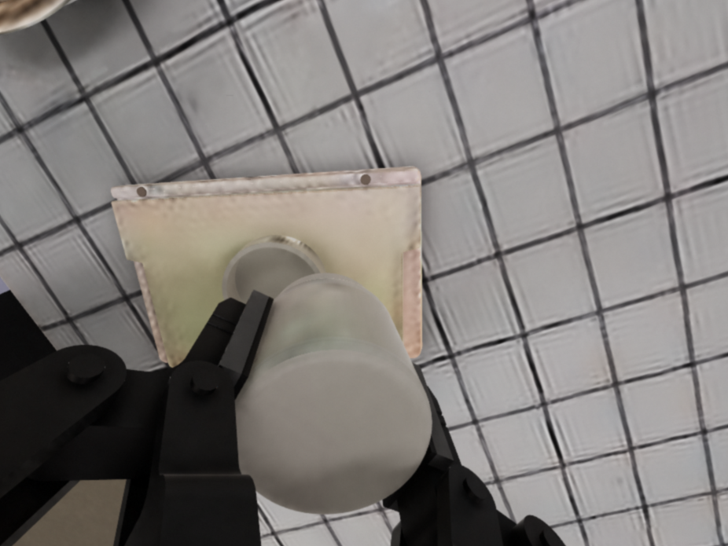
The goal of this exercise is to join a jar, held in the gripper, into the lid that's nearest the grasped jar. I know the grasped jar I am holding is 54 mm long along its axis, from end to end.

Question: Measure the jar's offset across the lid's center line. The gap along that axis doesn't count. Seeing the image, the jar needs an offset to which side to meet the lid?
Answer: The left
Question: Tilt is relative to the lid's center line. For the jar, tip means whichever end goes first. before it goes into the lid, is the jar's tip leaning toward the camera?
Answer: no
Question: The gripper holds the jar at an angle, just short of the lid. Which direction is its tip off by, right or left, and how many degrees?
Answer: Left, 6 degrees
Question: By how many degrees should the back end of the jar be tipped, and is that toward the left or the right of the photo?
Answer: 6°, toward the left.
